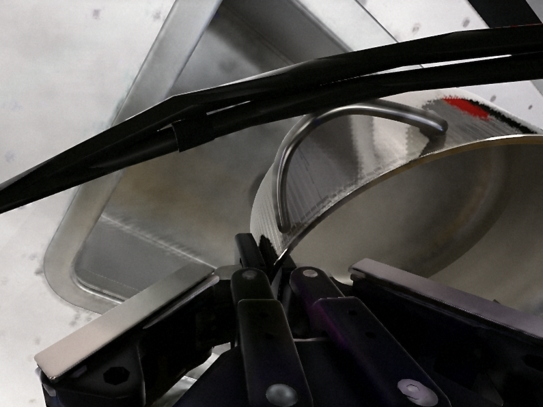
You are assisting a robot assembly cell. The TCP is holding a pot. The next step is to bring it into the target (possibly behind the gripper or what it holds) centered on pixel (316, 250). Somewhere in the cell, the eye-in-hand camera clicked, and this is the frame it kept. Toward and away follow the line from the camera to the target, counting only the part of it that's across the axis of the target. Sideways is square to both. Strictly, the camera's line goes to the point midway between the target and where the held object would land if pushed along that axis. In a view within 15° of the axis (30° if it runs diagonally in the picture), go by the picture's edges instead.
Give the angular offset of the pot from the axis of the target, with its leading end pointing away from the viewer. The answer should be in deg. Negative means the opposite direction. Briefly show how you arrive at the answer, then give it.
Leading end at [366, 200]
30 mm back along its center line: [392, 240]
If it were straight, that would be at [403, 230]
The difference has a component of 2.0 px away from the viewer
At about 1.62 px/mm, that's 2.0 / 1.62 = 1.2 mm
Its back end leans asin(1.2 / 30) = 2° that way, so its leading end points toward the viewer
=> -2
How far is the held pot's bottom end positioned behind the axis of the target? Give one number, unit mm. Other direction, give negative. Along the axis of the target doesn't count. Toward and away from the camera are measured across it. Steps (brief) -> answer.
Leading end at [366, 200], target at [316, 250]
Gap along the axis ≈ 9.7 mm
Pushed straight in, it lands at [356, 192]
Its miss has a component of 17.3 px toward the viewer
Scale that way ≈ 1.44 px/mm
Offset = 17.3 / 1.44 = 12.0 mm
=> -12.0
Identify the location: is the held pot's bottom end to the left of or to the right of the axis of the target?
Right
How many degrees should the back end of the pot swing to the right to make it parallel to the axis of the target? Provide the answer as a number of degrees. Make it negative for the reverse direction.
11
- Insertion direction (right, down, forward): [-0.17, -0.56, 0.81]
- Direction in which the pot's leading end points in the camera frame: [-0.06, -0.70, 0.72]
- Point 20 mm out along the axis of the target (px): [332, 270]
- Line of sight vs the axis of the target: 42°
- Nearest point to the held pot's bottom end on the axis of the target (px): [323, 259]
